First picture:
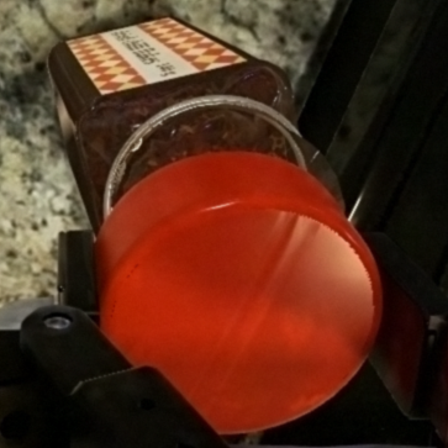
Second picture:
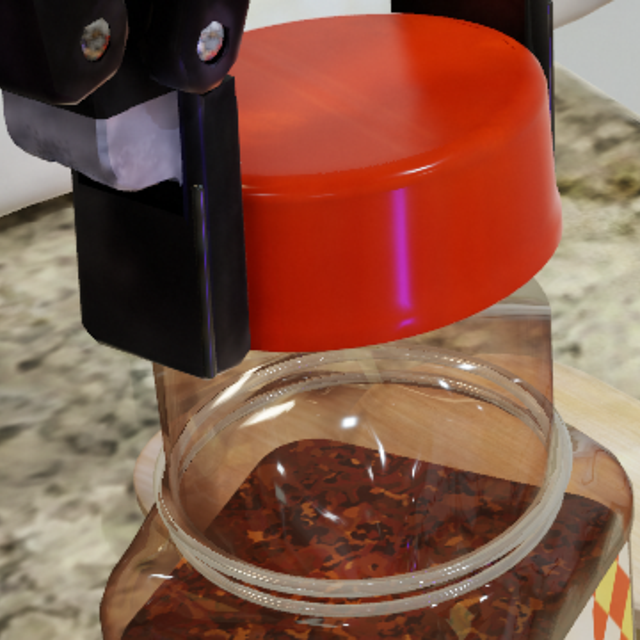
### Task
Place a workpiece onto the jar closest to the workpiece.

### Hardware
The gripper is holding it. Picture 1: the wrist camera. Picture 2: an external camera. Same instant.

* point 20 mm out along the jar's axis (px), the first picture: [268, 271]
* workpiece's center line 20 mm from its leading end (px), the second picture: [323, 105]
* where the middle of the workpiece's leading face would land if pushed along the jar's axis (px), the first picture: [210, 256]
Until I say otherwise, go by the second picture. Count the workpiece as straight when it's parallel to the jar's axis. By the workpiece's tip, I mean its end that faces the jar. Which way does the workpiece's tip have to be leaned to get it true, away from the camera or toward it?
Away
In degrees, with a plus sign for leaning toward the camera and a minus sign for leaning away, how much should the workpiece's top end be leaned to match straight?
+8°
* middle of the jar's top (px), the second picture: [350, 327]
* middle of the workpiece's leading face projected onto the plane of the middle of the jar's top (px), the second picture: [345, 293]
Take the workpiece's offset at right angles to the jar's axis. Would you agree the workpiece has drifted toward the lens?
No
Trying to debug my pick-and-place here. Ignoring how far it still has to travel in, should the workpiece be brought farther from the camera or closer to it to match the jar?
Closer
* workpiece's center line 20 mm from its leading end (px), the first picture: [238, 321]
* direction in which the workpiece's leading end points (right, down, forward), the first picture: [-0.03, -0.41, 0.91]
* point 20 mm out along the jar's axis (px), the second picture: [337, 190]
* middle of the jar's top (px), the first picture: [237, 233]
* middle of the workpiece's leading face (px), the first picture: [218, 268]
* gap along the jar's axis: 6.3 mm
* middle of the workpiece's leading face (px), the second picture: [341, 251]
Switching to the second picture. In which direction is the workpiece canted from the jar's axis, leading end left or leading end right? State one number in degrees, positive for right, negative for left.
1
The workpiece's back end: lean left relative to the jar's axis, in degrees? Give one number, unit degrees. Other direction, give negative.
1
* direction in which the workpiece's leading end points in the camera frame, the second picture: [0.10, 0.89, 0.44]
